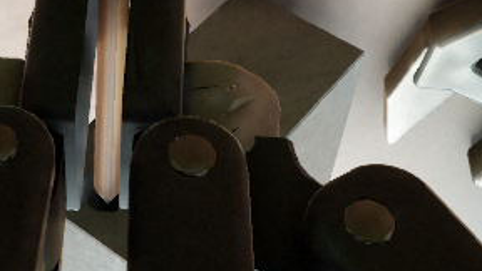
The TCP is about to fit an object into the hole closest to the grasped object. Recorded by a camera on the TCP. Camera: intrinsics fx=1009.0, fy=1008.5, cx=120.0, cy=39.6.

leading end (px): (107, 203)
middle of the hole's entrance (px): (107, 189)
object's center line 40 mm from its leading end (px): (113, 17)
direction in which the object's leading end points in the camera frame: [-0.03, 0.77, 0.63]
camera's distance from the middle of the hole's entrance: 17.6 cm

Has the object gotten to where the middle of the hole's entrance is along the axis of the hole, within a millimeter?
yes
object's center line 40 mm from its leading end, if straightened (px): (111, 35)
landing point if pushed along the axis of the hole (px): (107, 205)
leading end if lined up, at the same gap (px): (107, 187)

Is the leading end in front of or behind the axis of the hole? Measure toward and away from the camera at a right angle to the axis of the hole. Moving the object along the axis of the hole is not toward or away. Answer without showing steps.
in front

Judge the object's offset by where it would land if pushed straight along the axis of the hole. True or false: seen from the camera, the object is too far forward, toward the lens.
True

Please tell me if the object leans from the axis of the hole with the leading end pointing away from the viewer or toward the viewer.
toward

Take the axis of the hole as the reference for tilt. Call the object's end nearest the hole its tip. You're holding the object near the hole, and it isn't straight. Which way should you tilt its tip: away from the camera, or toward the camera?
away
